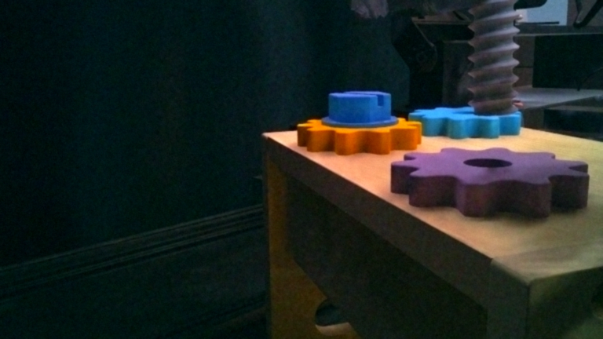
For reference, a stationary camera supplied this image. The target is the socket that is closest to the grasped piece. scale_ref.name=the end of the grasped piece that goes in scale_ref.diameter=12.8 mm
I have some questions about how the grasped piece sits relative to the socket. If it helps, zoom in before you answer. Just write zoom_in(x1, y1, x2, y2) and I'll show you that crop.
zoom_in(333, 0, 603, 270)
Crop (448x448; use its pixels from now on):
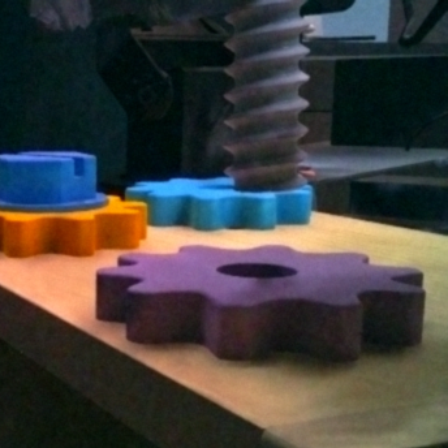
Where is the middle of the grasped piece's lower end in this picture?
(269, 190)
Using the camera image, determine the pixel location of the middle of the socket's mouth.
(256, 270)
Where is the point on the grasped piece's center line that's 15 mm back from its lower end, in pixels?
(270, 94)
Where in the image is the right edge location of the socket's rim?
(297, 271)
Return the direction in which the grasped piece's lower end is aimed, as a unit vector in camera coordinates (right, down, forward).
[0.05, 0.98, 0.18]
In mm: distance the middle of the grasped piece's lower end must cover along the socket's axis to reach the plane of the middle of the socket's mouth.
15 mm
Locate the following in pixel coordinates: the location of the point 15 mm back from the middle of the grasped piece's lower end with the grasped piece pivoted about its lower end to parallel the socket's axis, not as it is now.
(273, 94)
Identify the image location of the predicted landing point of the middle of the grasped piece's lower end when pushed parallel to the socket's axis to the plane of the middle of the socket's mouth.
(265, 281)
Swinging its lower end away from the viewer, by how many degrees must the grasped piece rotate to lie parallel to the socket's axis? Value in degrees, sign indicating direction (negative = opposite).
+1
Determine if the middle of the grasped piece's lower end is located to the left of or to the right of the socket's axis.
Right
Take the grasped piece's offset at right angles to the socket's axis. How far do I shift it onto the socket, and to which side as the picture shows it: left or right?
1 mm to the left
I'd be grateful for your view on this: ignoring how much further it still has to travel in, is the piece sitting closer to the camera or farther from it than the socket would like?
closer
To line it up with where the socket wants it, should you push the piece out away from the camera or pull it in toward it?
Push out
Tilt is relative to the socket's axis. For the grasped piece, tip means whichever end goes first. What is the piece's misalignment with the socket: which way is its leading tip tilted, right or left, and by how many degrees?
Right, 2 degrees
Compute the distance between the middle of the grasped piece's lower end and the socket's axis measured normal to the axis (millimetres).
9
